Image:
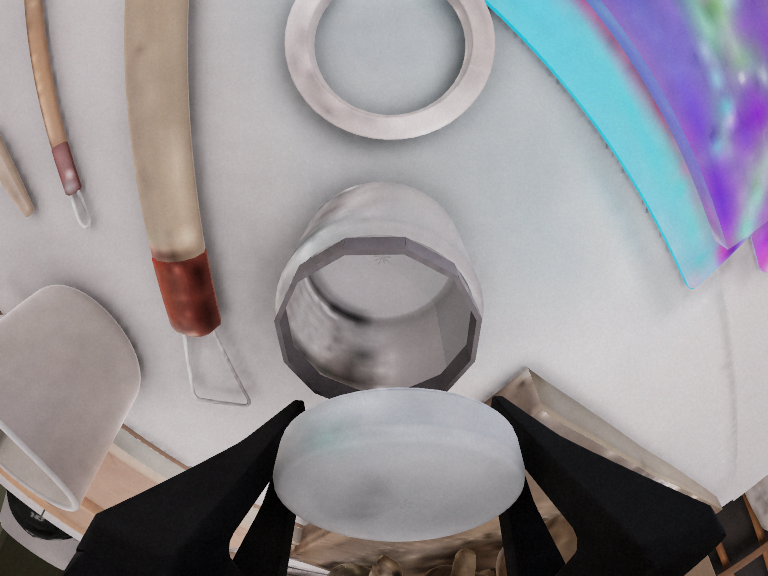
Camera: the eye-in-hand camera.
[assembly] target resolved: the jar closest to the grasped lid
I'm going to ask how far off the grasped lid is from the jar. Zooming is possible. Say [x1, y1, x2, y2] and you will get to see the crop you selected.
[210, 146, 640, 576]
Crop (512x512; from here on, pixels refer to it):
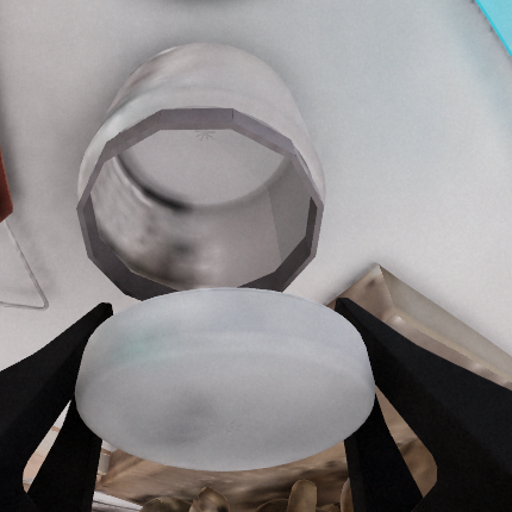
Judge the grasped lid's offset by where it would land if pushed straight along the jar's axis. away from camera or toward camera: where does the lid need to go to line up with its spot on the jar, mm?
toward camera, 22.6 mm
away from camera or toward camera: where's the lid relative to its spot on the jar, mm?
away from camera, 22.6 mm
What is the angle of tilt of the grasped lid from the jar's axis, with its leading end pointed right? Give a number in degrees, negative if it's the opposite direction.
0
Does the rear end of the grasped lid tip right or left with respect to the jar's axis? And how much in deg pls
0°
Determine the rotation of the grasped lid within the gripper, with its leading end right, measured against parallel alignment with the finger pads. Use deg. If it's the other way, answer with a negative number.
0
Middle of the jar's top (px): (199, 234)
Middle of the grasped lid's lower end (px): (225, 382)
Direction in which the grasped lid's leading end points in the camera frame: [0.02, -0.52, 0.86]
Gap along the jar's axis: 22.9 mm
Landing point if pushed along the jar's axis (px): (223, 304)
